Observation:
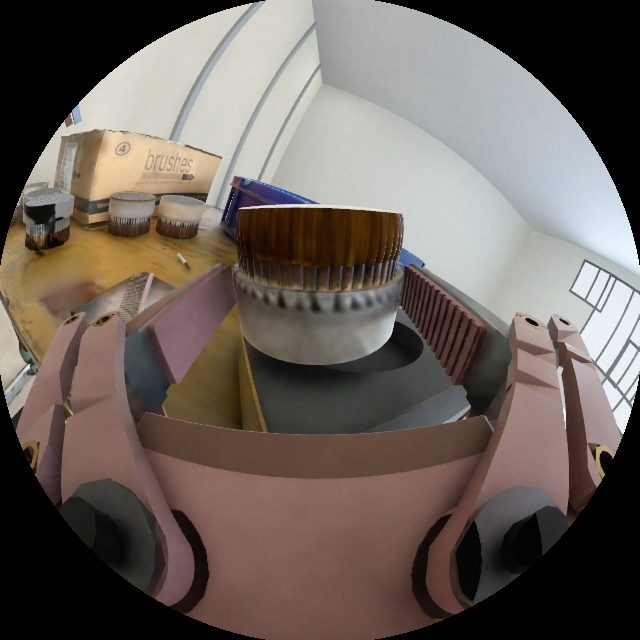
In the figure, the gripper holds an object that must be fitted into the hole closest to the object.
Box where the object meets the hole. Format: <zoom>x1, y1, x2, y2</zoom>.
<zoom>60, 160, 450, 550</zoom>
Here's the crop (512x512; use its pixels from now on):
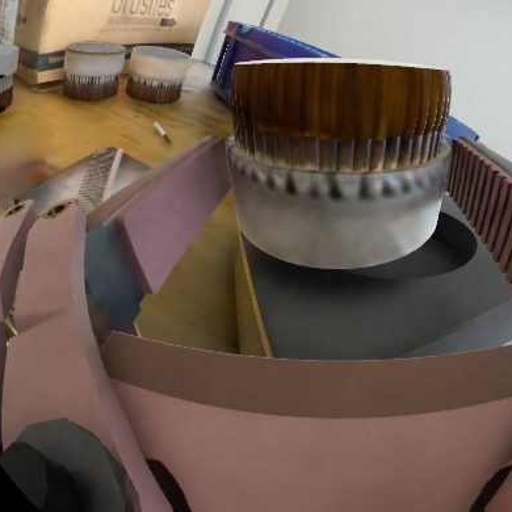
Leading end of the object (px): (337, 203)
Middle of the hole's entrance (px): (386, 227)
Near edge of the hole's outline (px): (392, 279)
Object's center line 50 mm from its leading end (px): (340, 78)
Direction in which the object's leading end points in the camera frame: [-0.03, 0.86, 0.51]
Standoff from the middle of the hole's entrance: 14 mm
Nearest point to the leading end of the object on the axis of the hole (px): (389, 198)
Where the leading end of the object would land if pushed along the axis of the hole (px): (336, 234)
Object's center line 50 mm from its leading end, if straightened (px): (341, 78)
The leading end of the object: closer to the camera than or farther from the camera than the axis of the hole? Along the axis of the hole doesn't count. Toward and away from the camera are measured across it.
Closer
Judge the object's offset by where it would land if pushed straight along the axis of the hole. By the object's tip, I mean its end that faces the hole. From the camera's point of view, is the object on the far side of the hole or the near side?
The near side
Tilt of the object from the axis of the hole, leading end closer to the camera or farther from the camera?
Farther
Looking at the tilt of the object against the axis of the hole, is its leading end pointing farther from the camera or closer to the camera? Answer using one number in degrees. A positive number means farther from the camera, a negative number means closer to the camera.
+10
